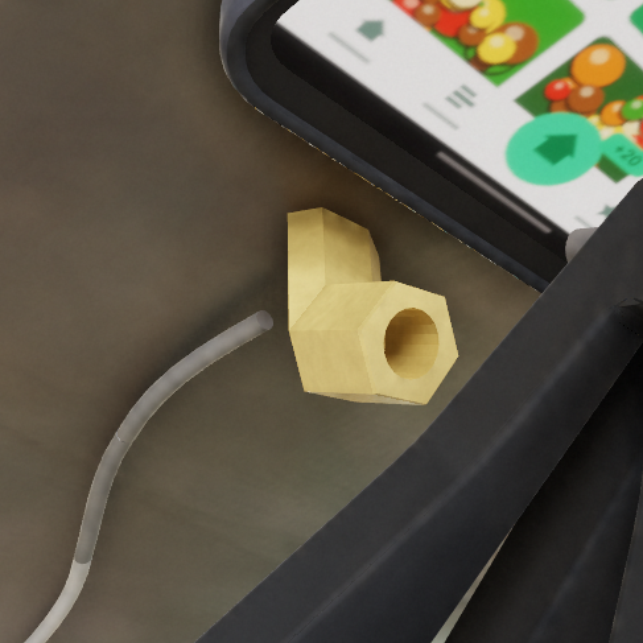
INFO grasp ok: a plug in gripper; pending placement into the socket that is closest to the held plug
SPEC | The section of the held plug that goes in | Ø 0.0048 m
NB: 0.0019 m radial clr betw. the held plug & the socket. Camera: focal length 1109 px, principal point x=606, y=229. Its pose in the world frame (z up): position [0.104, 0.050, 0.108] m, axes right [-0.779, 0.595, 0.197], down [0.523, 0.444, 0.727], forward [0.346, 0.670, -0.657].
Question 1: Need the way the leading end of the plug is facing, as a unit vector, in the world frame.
[0.86, 0.00, -0.52]
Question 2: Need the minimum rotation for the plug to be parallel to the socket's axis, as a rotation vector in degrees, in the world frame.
[0, 0, 0]
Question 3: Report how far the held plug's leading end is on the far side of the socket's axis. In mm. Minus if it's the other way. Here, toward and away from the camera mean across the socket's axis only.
1.4
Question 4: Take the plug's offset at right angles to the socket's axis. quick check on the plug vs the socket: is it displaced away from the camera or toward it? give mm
away from the camera, 1.4 mm
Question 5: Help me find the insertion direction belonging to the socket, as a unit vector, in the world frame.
[0.85, 0.00, -0.52]
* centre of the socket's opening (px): x=412, y=343
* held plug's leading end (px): x=580, y=251
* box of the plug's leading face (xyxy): [565, 228, 594, 273]
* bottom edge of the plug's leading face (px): x=581, y=273
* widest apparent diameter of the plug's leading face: 45 px
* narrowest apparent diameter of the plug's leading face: 29 px
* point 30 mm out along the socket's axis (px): x=605, y=342
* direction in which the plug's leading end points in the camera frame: [-0.77, 0.07, 0.63]
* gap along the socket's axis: 25.9 mm
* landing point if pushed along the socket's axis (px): x=418, y=262
